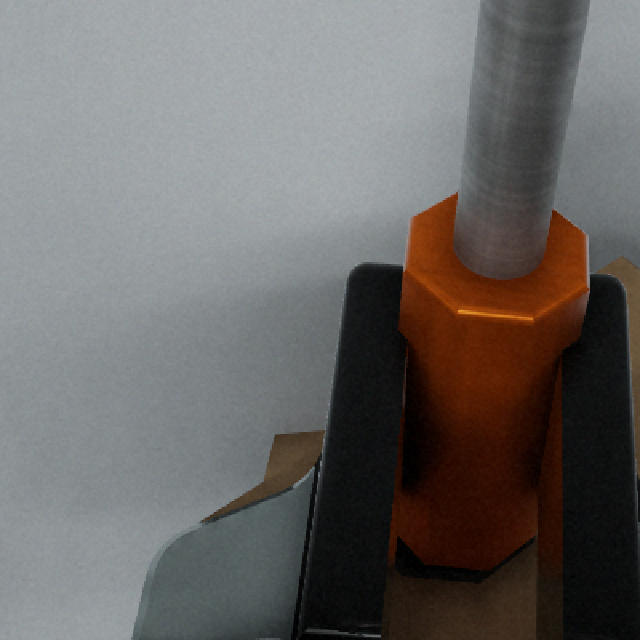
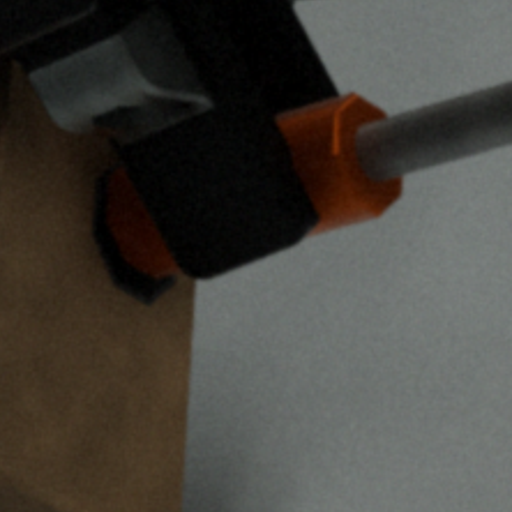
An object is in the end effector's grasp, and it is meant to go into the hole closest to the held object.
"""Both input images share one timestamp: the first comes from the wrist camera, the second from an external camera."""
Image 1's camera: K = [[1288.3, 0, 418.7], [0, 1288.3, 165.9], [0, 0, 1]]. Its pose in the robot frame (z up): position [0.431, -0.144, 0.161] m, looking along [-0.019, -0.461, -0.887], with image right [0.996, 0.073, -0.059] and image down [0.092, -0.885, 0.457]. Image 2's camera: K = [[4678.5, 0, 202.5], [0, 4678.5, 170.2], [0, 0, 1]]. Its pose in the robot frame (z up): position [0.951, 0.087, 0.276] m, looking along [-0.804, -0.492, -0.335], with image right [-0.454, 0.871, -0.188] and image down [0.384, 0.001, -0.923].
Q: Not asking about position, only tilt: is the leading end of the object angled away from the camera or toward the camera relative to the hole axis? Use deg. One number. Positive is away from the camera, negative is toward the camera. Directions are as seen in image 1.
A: 2
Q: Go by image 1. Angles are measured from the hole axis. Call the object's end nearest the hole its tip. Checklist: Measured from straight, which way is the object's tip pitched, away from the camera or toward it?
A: The tip is pitched 2° away from the camera.
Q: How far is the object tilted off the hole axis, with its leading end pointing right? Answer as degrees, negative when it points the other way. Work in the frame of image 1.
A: -1
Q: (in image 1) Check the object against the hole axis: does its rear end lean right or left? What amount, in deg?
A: 1 degree right
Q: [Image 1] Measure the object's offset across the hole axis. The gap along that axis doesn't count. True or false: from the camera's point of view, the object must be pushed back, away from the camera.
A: True
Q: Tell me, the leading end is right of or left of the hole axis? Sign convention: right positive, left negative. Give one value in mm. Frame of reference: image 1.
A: 1.6
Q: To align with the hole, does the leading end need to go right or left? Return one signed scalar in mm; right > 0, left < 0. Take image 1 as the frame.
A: -1.6
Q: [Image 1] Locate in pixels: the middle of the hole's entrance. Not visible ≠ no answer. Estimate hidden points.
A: [446, 500]
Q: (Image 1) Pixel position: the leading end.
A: [460, 505]
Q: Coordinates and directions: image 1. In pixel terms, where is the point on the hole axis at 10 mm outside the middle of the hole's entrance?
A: [453, 444]
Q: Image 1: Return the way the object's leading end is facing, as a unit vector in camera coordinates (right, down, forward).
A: [-0.06, 0.74, 0.67]
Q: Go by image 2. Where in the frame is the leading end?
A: [138, 219]
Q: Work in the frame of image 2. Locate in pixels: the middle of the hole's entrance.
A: [135, 231]
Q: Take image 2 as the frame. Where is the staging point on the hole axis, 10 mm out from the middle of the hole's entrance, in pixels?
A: [193, 217]
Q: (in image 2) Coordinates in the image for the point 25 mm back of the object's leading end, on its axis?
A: [282, 178]
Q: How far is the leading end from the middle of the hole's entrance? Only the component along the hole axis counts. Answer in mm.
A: 2.2 mm
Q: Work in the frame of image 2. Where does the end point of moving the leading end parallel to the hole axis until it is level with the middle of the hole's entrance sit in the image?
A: [125, 223]
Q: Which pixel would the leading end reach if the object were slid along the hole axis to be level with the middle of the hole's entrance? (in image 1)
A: [458, 517]
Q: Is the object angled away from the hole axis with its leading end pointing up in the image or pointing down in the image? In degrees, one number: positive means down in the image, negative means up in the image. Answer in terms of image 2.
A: 2
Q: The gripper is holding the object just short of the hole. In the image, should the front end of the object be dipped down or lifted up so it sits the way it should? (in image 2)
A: up
